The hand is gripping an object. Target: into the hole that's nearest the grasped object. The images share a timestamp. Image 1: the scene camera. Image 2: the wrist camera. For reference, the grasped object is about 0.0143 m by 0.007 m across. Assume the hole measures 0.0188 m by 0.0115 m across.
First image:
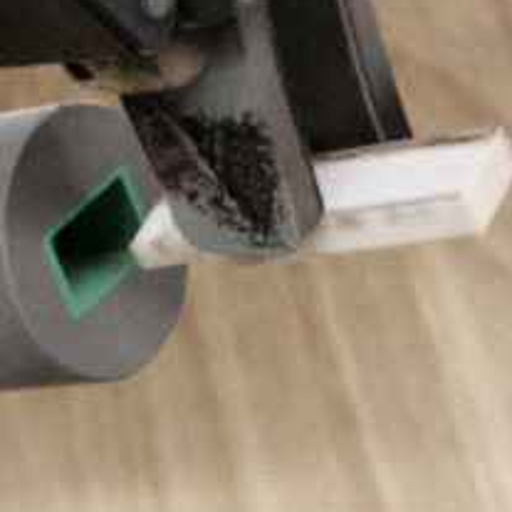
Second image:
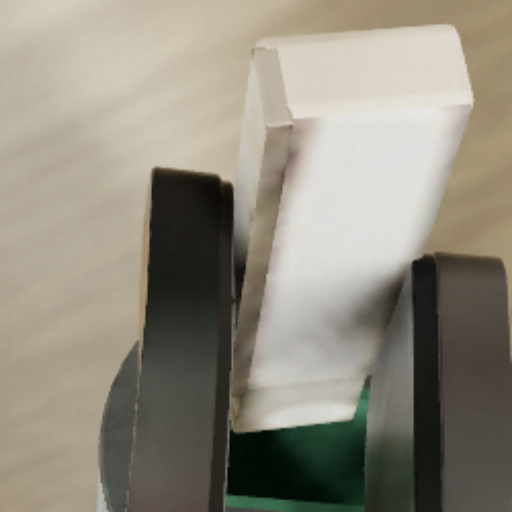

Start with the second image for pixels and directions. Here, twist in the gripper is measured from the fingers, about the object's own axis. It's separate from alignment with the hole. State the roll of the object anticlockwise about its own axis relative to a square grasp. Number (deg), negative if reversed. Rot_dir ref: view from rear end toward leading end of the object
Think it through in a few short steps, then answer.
Across its leading end, its midline runs from (229, 412) to (349, 398)
Square in the fingers, that would run from (229, 400) to (350, 410)
So it's rolled about 12° anticlockwise
So: 12

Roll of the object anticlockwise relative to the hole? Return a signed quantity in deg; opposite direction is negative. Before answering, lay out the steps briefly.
Across its leading end, its midline runs from (229, 412) to (349, 398)
Matched to the hole, that would run from (229, 398) to (350, 413)
So it's rolled about 15° anticlockwise
So: 15

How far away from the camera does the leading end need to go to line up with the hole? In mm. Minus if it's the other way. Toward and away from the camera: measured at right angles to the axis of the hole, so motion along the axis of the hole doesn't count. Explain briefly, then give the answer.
The second image: leading end at (290, 405), hole at (310, 448)
The first image: leading end at (152, 232), hole at (99, 240)
Let g be the gap along the axis, d the offset away from the second image's camera, and s the offset to the right in the second image
s ≈ -2.9 mm
In the second image it looks 3.3 mm out along the axis: 0.38 g + 0.92 d + 0.02 s = 3.3
In the first image it looks 7.6 mm out along the axis: 0.76 g + 0.16 d - 0.63 s = 7.6
Solving: g = 7.5 mm, d = 0.6 mm
So: -0.6
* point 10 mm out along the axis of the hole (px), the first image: (152, 233)
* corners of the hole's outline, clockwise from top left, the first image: (47, 235), (120, 175), (149, 246), (77, 307)
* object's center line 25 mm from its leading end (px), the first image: (291, 211)
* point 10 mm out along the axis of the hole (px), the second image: (321, 408)
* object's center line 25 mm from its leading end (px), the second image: (317, 288)
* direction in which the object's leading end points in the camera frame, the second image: [-0.13, 0.45, 0.88]
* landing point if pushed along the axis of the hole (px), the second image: (282, 435)
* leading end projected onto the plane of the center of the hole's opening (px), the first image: (112, 237)
